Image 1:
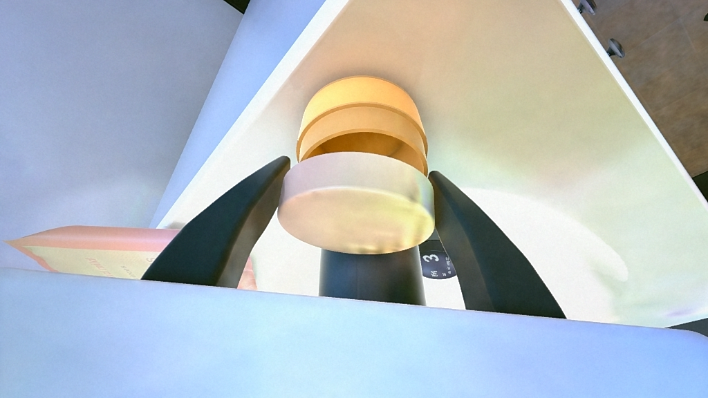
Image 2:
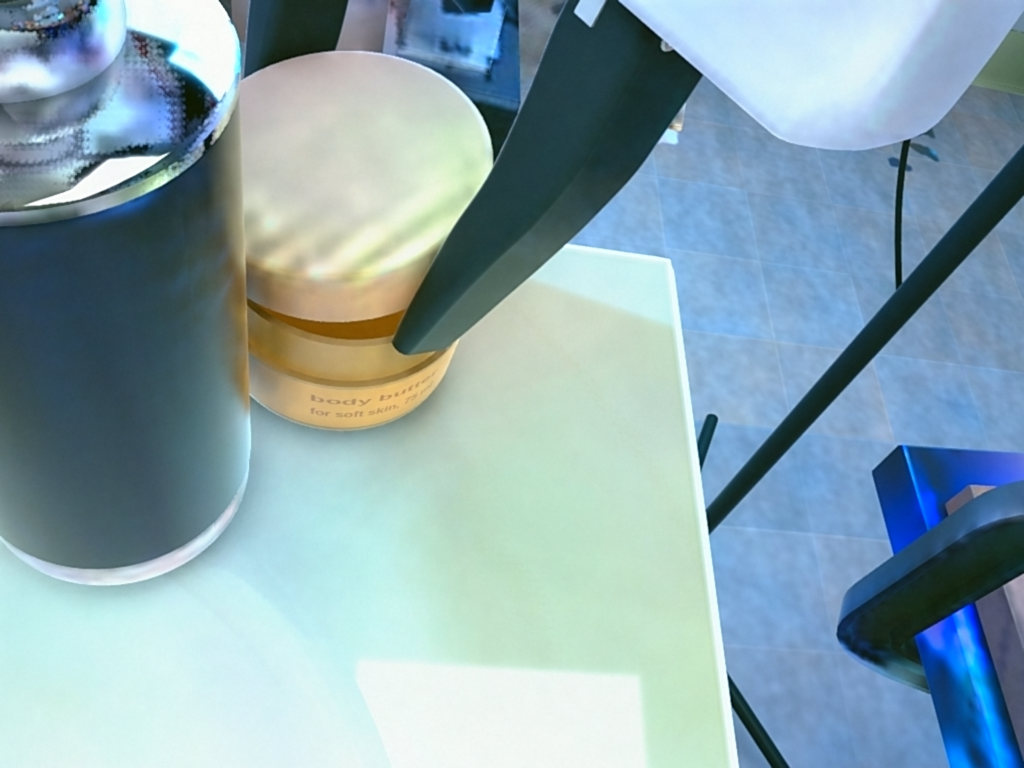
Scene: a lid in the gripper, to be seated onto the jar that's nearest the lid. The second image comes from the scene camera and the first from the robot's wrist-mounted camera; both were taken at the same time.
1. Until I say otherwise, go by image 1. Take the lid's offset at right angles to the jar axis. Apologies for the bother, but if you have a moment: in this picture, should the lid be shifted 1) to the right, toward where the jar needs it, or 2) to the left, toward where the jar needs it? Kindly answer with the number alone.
1
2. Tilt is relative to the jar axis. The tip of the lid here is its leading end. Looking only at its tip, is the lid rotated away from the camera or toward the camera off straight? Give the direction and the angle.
Toward the camera, 10°
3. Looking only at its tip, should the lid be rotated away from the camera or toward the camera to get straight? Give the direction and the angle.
Away from the camera, 10°
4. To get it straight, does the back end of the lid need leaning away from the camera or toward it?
Toward the camera
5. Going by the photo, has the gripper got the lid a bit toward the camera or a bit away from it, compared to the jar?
A bit toward the camera, 0.9 mm.
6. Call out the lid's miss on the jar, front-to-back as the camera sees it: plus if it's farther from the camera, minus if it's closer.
-0.9 mm
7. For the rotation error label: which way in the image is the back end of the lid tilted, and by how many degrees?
Left, 5°
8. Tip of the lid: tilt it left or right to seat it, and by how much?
Left by 5°
